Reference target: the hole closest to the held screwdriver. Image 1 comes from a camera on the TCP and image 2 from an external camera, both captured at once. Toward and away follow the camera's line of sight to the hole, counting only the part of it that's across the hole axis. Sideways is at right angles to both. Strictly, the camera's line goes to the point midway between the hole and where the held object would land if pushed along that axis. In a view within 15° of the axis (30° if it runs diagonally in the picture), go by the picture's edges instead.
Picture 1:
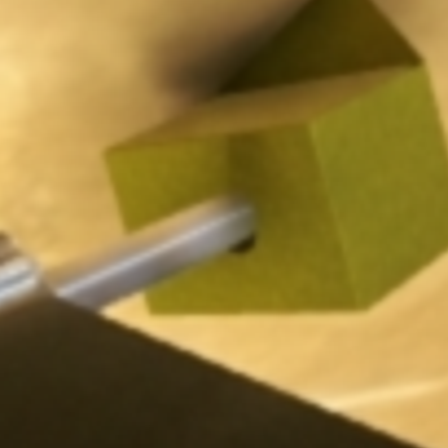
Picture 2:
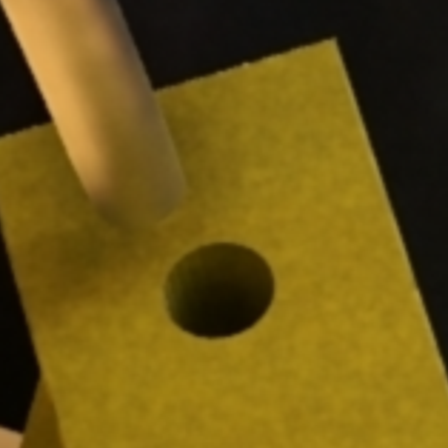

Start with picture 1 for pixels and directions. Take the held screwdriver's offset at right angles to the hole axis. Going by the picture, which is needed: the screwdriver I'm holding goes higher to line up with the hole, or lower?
lower
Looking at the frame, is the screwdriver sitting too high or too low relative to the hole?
Too high
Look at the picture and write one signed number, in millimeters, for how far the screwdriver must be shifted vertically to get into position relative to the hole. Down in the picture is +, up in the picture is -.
+1.4 mm
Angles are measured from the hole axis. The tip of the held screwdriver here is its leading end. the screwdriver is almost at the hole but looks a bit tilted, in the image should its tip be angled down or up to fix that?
its tip should be angled up.
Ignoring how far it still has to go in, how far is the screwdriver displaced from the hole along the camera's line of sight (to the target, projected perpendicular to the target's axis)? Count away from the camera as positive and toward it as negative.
-8.1 mm
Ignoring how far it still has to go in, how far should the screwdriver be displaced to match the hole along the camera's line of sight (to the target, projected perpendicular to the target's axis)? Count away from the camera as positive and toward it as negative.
+8.1 mm
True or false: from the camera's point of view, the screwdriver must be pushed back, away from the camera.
True
